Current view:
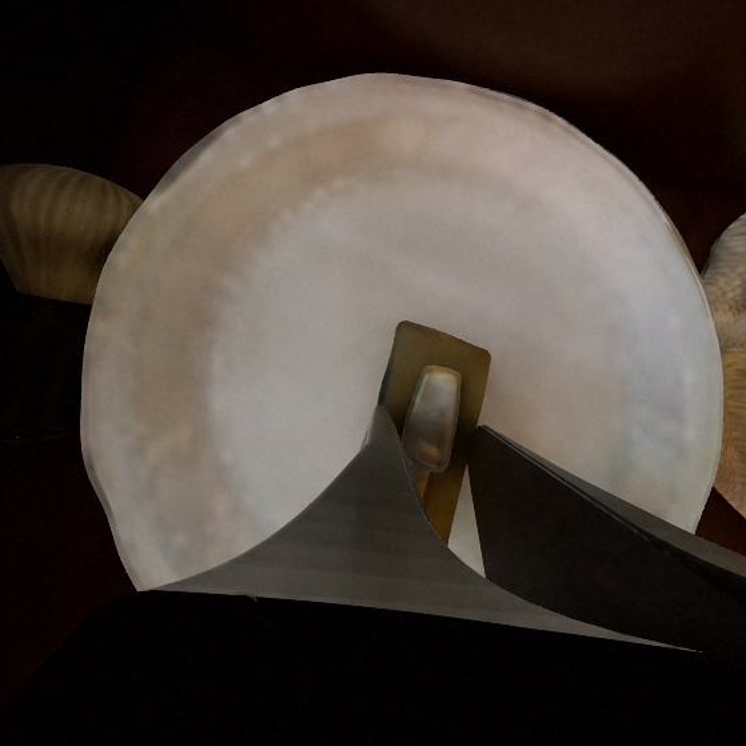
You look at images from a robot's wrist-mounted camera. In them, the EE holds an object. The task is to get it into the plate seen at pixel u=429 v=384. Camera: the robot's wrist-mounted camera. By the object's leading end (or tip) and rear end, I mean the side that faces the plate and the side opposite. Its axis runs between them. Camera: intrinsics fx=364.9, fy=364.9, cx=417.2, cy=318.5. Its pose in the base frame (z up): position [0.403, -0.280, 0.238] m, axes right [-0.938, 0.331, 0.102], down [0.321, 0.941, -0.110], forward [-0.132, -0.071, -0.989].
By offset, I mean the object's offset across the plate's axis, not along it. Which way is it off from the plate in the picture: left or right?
Left
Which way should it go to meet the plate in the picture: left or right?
Right
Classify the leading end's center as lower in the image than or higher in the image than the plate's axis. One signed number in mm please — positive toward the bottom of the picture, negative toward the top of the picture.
16.3
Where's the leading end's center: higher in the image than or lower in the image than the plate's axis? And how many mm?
Lower, 16.3 mm
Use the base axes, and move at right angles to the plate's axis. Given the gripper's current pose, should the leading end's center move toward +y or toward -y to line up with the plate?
-y
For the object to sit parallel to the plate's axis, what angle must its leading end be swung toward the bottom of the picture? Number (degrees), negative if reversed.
10
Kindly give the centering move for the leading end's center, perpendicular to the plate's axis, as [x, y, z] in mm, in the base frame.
[-11.5, -13.3, 0.0]
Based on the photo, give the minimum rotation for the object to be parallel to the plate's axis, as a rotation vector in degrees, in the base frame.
[11, 1, 0]
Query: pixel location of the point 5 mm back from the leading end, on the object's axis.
(424, 447)
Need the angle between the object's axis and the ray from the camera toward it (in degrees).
24°
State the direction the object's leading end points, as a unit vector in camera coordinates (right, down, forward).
[-0.18, -0.06, 0.98]
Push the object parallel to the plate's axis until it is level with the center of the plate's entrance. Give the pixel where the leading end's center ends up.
(413, 426)
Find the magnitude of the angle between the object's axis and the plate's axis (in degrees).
11°
